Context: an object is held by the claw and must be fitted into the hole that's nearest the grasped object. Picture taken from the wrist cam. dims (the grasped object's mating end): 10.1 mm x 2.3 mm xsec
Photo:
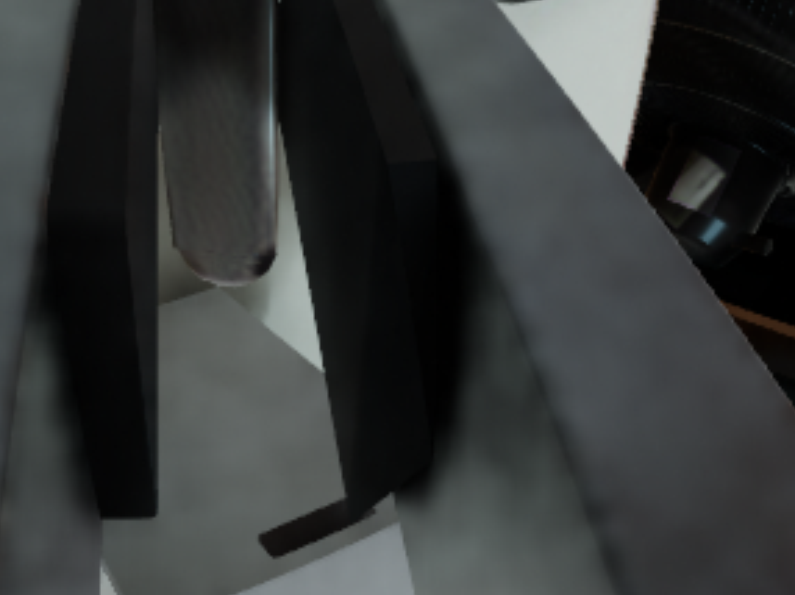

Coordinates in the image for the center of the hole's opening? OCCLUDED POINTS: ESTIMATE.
[316, 525]

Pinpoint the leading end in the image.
[228, 286]

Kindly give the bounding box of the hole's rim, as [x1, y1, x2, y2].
[253, 492, 379, 559]

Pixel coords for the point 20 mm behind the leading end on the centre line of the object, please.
[215, 92]

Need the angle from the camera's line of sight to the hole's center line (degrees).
49 deg

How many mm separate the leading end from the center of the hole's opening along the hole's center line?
28.7 mm

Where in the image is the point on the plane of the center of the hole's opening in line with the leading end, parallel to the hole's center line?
[266, 514]

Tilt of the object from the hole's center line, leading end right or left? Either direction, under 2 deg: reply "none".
left

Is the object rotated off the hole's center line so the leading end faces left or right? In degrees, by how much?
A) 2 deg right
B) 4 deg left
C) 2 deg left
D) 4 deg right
B

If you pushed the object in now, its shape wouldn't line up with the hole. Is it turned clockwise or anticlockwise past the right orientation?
It's turned clockwise past it.

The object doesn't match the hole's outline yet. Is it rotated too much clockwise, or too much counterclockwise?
It's rotated too much clockwise.

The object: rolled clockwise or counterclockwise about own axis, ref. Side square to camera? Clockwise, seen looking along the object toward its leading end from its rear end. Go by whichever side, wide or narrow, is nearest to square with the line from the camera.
clockwise

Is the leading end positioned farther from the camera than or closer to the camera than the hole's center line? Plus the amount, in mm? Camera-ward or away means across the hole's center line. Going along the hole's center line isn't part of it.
farther, 3.0 mm

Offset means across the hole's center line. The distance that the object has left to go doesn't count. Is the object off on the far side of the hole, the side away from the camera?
Yes

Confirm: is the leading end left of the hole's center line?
yes

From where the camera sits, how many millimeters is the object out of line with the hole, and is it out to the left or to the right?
4.9 mm, to the left

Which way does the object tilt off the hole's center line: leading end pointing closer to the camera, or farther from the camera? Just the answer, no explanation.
farther

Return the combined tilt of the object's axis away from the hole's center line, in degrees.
10 deg
